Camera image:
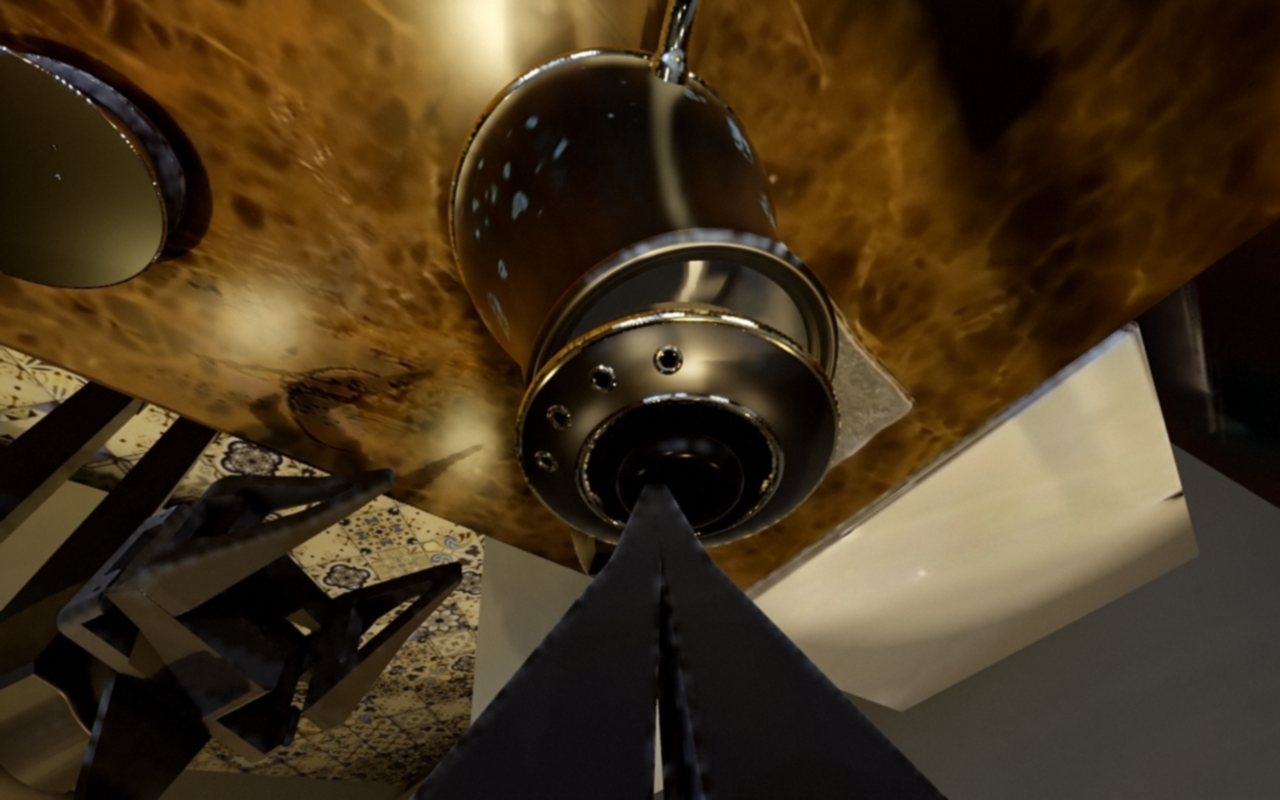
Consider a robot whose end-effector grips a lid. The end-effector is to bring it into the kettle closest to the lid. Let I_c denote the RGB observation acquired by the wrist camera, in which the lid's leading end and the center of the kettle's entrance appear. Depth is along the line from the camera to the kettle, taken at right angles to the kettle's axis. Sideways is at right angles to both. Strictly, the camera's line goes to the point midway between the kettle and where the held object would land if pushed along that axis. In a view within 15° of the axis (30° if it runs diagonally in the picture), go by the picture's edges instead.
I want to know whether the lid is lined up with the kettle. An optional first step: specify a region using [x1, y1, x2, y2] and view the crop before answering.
[420, 70, 980, 630]
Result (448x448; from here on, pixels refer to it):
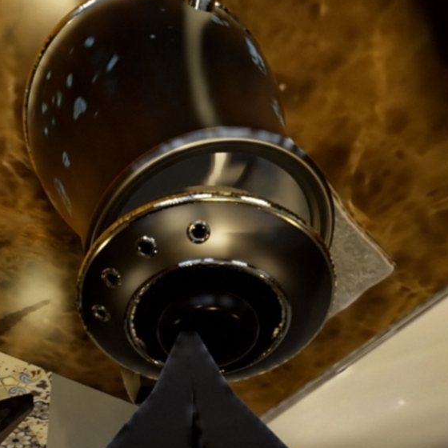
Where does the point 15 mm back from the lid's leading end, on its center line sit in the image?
(205, 309)
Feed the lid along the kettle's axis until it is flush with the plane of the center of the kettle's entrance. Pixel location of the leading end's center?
(197, 264)
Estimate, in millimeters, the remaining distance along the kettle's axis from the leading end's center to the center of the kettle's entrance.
8 mm
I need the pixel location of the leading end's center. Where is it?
(202, 277)
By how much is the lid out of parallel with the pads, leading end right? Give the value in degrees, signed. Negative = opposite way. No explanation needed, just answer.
-1
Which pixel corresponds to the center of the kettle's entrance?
(216, 260)
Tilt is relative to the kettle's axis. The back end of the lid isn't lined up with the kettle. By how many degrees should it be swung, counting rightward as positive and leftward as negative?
+10°
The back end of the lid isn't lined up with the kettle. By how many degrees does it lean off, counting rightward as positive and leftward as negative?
-10°
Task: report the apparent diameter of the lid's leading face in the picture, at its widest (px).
209
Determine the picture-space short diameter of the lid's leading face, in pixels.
160
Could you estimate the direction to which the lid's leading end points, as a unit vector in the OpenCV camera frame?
[-0.01, -0.62, 0.79]
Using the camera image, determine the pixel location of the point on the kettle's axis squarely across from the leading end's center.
(222, 273)
